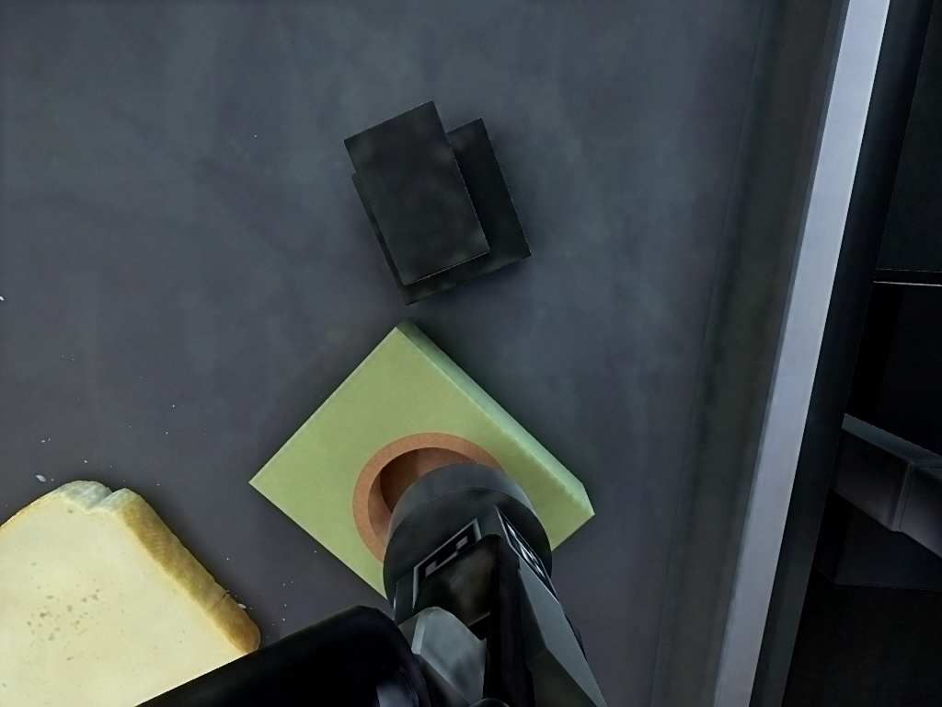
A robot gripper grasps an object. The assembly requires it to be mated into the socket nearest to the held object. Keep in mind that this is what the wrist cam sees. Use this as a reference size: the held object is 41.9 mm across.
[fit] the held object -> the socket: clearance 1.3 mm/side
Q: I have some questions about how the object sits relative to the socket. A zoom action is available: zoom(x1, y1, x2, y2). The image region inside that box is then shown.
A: zoom(310, 307, 710, 707)
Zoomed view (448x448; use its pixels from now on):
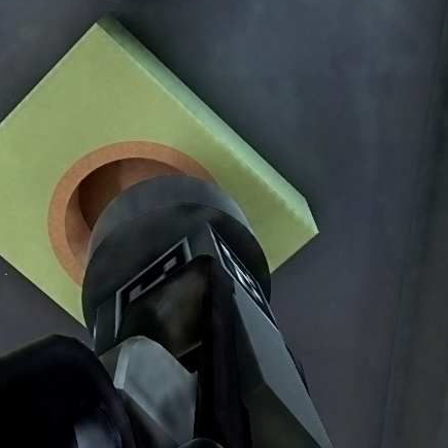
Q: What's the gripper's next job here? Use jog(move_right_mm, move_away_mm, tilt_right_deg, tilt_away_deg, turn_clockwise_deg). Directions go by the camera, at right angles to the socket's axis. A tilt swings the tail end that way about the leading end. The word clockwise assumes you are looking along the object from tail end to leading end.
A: jog(-9.8, 7.0, -7, 7, 0)
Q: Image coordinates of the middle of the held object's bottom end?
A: (171, 253)
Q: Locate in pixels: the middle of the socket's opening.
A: (138, 227)
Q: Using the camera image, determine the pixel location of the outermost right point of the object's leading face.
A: (250, 261)
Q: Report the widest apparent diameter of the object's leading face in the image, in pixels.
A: 166
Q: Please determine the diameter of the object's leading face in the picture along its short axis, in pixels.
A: 154
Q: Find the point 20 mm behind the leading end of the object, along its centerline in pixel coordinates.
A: (179, 298)
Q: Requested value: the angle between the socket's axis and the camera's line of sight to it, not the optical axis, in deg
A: 31
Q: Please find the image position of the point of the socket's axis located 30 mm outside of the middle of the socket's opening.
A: (124, 294)
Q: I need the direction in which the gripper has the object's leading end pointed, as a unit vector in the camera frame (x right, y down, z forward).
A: [-0.11, -0.10, 0.99]
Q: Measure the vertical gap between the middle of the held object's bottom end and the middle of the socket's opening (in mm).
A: 21.3
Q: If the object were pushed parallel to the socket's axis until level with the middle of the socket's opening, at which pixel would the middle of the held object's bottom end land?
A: (175, 211)
